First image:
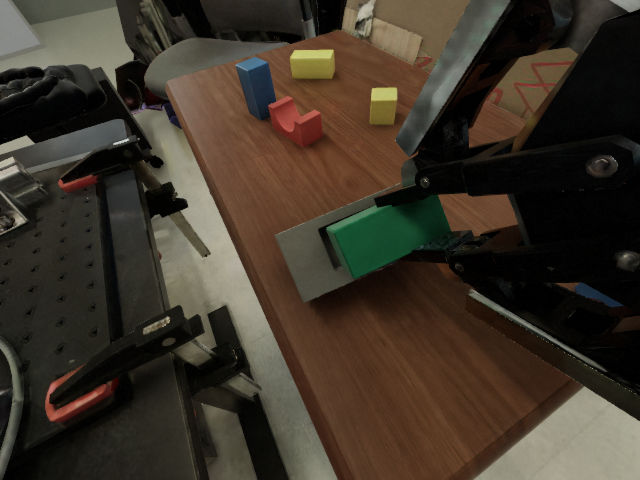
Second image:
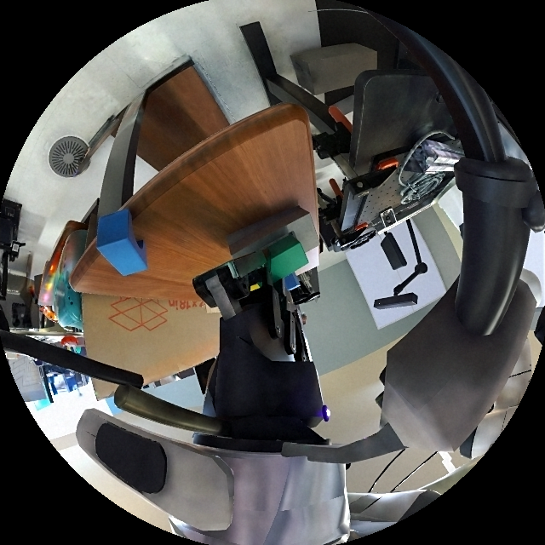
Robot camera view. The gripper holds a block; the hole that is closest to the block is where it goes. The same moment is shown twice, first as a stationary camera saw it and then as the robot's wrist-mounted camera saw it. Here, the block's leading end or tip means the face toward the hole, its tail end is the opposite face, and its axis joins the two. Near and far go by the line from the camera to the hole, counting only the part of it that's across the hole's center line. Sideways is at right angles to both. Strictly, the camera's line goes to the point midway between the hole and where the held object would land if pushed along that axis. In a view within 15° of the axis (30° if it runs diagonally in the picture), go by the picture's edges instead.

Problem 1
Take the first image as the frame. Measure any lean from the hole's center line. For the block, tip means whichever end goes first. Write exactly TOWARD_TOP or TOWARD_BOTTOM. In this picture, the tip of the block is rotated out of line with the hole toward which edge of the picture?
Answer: TOWARD_TOP
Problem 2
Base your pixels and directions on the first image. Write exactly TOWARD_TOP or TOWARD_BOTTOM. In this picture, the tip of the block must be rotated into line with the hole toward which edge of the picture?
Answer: TOWARD_BOTTOM
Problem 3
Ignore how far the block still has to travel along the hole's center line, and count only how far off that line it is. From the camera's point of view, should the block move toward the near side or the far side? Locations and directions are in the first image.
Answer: Toward the near side.
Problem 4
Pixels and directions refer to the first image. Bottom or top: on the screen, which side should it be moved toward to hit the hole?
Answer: bottom
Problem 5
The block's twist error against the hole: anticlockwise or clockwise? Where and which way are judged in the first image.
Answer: The twist error is anticlockwise.
